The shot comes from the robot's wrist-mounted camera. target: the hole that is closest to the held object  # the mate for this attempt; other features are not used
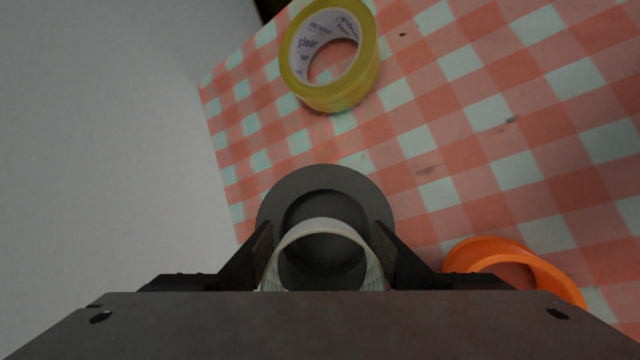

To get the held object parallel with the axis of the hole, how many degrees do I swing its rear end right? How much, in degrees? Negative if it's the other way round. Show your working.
Leading end at [322, 265]
30 mm back along its center line: [323, 281]
If it were straight, that would be at [322, 286]
The difference has a component of 0.4 px right
At about 1.43 px/mm, that's 0.4 / 1.43 = 0.3 mm
Its rear end leans asin(0.3 / 30) = 1° that way, so its leading end points left
Answer: -1
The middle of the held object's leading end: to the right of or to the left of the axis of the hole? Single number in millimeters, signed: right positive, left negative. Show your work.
Leading end at [322, 265], hole at [325, 234]
Gap along the axis ≈ 16.7 mm
Pushed straight in, it lands at [321, 256]
Its miss has a component of 4.4 px left
Scale that way ≈ 1.09 px/mm
Offset = 4.4 / 1.09 = 4.0 mm
Answer: -4.0
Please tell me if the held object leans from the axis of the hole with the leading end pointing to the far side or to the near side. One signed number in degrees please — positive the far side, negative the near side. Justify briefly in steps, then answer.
If it were straight, the held object would be seen about 27° from end-on
It's seen about 21° from end-on
Its rear end leans 27 - 21 = 6° to the near side, so its leading end points to the far side
Answer: 6
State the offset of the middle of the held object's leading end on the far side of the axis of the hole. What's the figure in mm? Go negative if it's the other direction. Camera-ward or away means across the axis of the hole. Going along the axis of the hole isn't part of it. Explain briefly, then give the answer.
Leading end at [322, 265], hole at [325, 234]
Gap along the axis ≈ 16.7 mm
Pushed straight in, it lands at [321, 256]
Its miss has a component of 21.6 px to the far side
Scale that way ≈ 1.06 px/mm
Offset = 21.6 / 1.06 = 20.4 mm
Answer: 20.4
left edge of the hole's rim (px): [279, 236]
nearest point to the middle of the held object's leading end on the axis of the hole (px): [325, 241]
